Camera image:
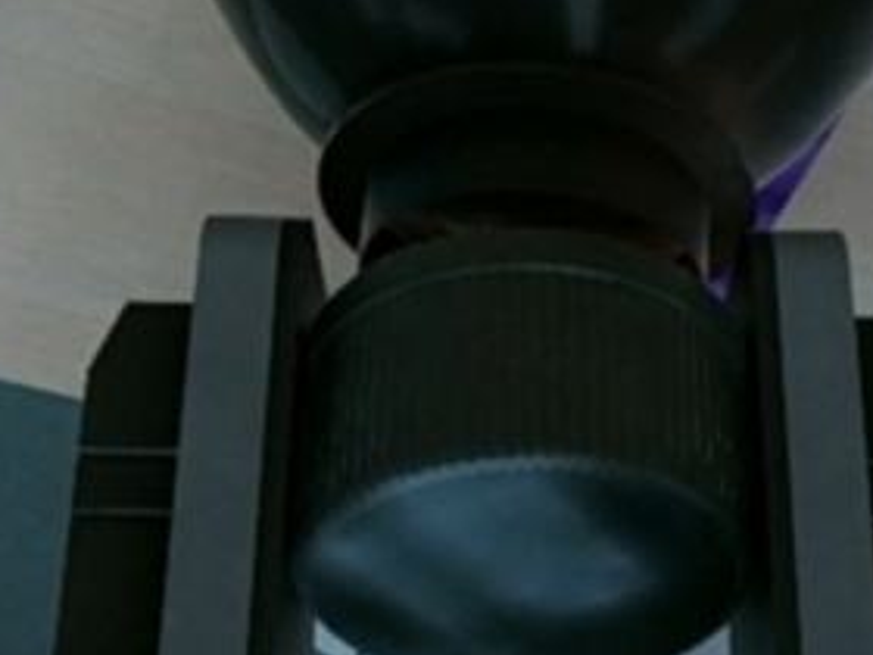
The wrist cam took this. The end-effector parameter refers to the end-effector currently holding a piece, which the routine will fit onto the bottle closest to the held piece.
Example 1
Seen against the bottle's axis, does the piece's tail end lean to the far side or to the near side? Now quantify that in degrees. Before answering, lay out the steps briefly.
Leading end at (528,373)
10 mm back along its center line: (528,492)
If it were straight, that would be at (519,503)
The difference has a component of 9.6 px to the near side
At about 6.18 px/mm, that's 9.6 / 6.18 = 1.6 mm
Its tail end leans asin(1.6 / 10) = 9° that way, so its leading end points to the far side
Answer: 9° to the near side

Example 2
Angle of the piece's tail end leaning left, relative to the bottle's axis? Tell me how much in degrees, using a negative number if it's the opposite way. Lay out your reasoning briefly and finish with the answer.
Leading end at (528,373)
10 mm back along its center line: (528,492)
If it were straight, that would be at (519,503)
The difference has a component of 8.0 px right
At about 14.97 px/mm, that's 8.0 / 14.97 = 0.5 mm
Its tail end leans asin(0.5 / 10) = 3° that way, so its leading end points left
Answer: -3

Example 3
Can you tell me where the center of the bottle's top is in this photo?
(539,209)

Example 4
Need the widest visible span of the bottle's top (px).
444

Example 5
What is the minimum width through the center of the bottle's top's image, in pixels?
244

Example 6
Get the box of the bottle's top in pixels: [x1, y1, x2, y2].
[316, 72, 758, 319]

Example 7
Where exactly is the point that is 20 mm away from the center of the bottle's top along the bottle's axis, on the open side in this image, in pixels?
(521,455)

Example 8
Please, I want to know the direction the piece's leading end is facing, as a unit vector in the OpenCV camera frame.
[-0.06, -0.82, 0.58]

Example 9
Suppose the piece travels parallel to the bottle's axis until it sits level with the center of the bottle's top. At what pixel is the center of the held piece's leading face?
(540,211)
